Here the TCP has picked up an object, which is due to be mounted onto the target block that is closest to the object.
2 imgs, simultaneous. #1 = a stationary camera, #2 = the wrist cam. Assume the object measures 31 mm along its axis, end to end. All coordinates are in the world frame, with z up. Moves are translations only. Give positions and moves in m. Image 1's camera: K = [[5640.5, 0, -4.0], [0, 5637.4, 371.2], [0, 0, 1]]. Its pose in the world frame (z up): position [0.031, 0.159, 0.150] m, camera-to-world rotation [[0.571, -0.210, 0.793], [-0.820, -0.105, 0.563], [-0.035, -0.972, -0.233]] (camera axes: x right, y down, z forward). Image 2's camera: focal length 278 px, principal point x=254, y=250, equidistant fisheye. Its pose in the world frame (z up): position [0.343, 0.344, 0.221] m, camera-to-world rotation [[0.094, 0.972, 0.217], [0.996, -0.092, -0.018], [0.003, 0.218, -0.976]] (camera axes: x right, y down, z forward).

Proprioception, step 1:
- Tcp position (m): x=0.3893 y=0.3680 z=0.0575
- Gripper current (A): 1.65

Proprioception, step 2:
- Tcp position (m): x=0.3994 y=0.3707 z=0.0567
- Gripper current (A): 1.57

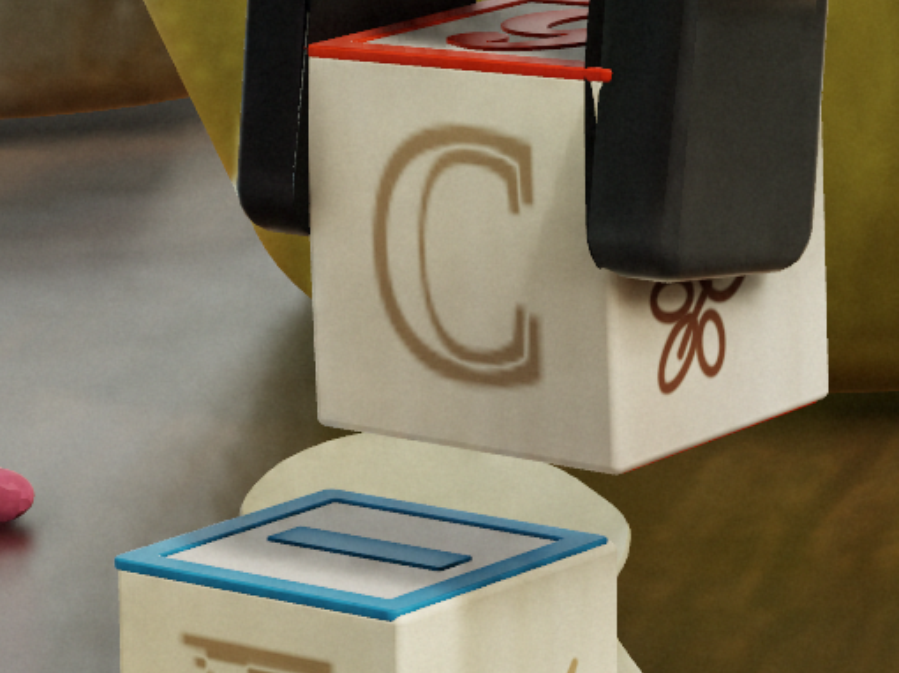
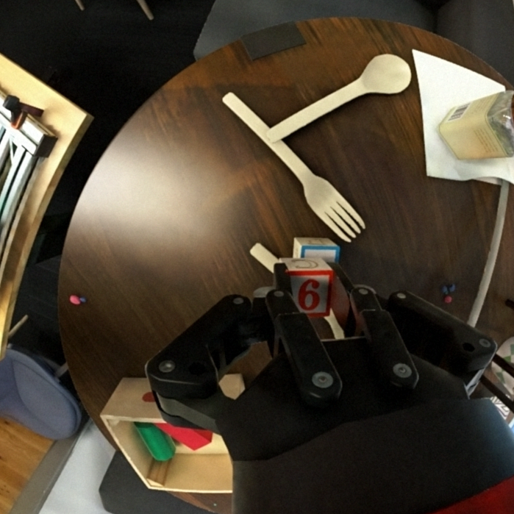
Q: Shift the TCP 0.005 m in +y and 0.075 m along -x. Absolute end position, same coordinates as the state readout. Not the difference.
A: x=0.3244 y=0.3757 z=0.0567
